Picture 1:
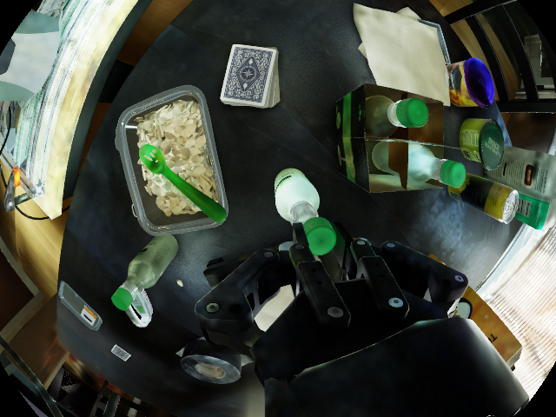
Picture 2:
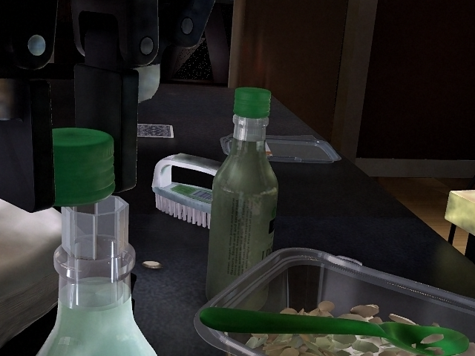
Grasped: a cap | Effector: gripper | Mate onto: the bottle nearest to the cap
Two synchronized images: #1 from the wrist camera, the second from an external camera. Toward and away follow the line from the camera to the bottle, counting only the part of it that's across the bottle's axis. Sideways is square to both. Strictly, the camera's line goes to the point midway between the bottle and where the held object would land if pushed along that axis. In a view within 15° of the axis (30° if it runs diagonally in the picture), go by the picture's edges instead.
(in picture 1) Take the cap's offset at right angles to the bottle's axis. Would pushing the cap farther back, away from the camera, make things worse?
Yes

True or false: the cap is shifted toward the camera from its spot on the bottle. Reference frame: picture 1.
False

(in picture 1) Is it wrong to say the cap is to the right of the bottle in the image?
No
